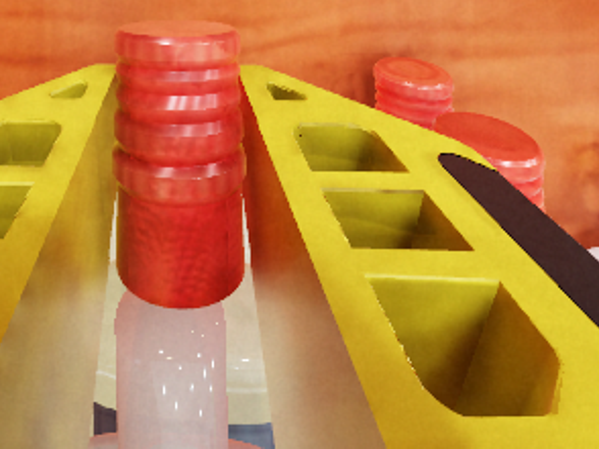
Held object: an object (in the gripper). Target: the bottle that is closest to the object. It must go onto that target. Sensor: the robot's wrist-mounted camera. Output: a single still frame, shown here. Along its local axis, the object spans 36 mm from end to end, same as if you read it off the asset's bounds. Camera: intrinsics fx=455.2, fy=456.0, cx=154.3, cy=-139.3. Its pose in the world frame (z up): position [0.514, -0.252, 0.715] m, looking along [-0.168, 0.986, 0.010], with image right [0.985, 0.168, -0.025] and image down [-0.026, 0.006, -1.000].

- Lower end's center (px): [180, 265]
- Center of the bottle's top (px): [169, 316]
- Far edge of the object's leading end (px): [178, 228]
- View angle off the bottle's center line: 45.6°
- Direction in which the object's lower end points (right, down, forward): [0.01, 0.98, -0.21]
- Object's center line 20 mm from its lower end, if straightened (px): [177, 140]
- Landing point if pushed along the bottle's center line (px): [181, 332]
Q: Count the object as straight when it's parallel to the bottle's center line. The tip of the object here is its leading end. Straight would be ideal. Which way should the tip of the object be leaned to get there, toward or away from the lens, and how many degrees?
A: Away from the lens, 11.6°
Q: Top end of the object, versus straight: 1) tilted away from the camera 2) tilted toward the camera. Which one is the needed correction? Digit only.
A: 2
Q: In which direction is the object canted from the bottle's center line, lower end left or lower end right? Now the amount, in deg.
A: 0.9° left
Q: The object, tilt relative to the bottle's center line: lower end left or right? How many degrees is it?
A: 0.9° left
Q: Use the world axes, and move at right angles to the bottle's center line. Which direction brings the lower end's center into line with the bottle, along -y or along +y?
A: +y
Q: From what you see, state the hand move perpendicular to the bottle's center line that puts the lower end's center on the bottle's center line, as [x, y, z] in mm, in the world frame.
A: [-2.3, 2.4, 0.0]
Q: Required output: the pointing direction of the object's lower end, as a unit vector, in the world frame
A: [0.01, -0.20, -0.98]
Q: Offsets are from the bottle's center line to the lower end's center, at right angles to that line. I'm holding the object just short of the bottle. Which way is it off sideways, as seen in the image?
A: Right.
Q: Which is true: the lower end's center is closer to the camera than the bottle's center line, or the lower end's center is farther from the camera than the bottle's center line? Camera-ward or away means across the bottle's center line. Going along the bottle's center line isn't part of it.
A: Closer
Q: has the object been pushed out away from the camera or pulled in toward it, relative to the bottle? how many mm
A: pulled in toward the camera, 2.7 mm
